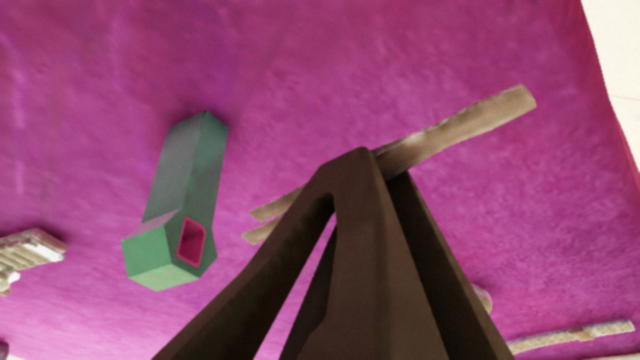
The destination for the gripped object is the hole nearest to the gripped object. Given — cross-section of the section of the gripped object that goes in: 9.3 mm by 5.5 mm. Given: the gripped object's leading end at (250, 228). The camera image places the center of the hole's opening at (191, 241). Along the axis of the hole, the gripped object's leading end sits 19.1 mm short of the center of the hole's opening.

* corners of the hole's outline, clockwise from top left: (186, 219), (204, 230), (197, 264), (178, 254)
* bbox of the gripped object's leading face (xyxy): [239, 211, 259, 246]
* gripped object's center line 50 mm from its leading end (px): (400, 154)
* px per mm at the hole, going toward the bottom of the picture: 3.5
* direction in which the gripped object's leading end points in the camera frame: [-0.76, 0.39, 0.52]
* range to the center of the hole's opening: 17.1 cm
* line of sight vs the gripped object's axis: 50 deg
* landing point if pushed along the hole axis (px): (201, 244)

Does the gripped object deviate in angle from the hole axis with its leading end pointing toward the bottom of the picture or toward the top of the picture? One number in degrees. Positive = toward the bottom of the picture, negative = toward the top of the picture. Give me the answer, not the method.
6

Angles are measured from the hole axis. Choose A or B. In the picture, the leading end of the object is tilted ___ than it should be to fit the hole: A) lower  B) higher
A

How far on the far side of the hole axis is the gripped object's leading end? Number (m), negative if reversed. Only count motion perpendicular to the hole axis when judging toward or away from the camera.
0.0033

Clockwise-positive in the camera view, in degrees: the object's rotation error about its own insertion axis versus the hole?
11°

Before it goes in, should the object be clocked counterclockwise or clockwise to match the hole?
counterclockwise

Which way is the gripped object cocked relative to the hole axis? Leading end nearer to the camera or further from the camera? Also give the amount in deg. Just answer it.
further, 1 deg

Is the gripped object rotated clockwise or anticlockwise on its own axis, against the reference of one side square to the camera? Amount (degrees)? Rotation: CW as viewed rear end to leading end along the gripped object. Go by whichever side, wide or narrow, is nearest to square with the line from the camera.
anticlockwise, 36 deg
